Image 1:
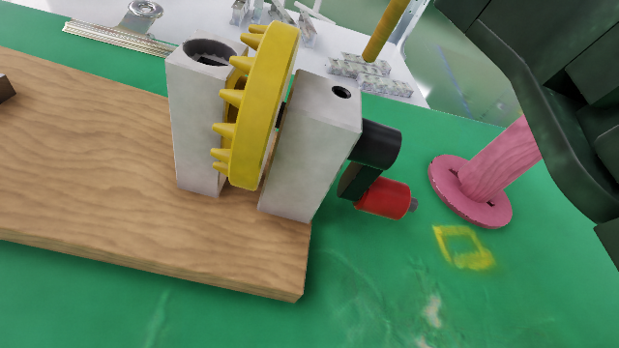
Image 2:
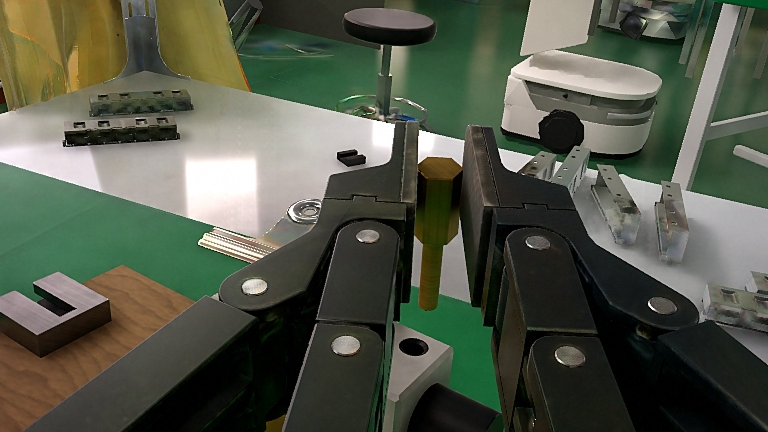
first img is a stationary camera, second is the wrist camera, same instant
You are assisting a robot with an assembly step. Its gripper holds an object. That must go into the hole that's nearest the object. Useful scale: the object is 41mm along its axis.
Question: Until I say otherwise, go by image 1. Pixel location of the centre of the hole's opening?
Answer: (341, 92)

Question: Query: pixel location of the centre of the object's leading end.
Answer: (367, 59)

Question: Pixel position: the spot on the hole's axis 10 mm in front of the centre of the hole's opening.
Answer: (352, 67)

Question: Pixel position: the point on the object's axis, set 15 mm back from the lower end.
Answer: (391, 15)

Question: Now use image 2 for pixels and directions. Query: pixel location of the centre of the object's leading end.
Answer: (427, 306)

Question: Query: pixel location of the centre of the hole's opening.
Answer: (413, 346)

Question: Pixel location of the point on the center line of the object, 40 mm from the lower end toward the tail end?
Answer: (439, 171)

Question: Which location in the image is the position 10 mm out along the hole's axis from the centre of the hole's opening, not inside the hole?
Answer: (417, 315)

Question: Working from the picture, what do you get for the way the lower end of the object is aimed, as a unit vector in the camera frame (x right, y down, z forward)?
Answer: [-0.03, 0.83, 0.56]

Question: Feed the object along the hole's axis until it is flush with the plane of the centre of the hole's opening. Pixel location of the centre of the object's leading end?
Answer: (422, 353)

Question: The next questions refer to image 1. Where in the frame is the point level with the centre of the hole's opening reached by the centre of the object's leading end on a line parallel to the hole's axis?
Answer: (349, 96)

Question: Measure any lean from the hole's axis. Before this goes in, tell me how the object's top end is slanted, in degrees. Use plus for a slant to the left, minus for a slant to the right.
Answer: -4°

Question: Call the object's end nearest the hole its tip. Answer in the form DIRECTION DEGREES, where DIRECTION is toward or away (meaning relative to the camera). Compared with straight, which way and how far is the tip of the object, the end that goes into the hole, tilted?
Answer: away 7

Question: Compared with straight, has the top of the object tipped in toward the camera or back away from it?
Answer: It has tipped 7 degrees in toward the camera.

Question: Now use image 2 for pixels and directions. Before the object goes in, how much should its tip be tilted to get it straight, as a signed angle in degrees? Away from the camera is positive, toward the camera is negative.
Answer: -7°
